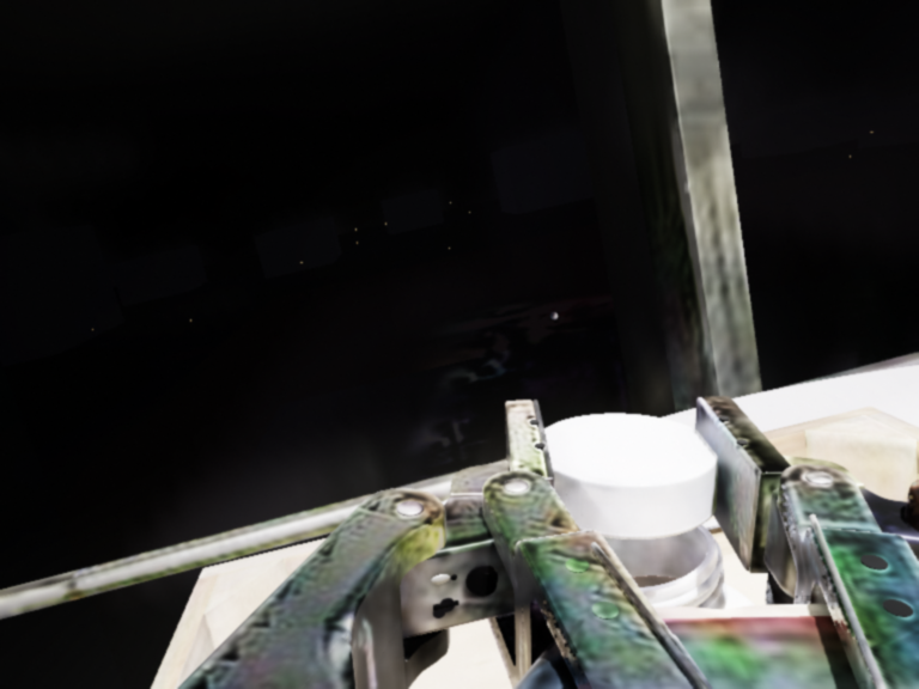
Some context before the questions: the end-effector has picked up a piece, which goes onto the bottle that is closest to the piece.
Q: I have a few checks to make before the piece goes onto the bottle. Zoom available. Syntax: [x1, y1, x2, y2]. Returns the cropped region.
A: [430, 339, 780, 689]
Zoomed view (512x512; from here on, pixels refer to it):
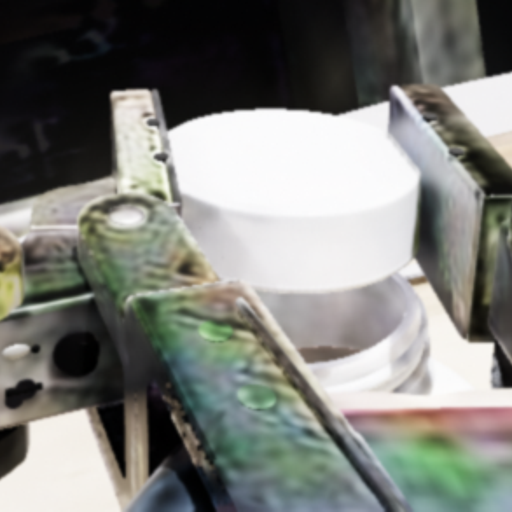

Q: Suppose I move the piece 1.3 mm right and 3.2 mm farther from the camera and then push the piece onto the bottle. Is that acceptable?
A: Not yet. Tilt the piece's tail end 9° left, pivoting on its lower end. Then make that move, and guide it straight on.

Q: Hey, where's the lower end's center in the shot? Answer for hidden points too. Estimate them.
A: (281, 226)

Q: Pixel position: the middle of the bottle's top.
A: (302, 304)

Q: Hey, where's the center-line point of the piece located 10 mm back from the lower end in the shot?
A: (282, 165)

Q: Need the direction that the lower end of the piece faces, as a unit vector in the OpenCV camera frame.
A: [0.04, 0.97, 0.26]

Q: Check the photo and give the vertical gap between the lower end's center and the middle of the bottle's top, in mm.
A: 15.4 mm

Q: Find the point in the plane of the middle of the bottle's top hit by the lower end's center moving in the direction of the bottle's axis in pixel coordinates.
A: (295, 315)

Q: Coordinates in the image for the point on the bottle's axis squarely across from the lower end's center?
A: (288, 215)
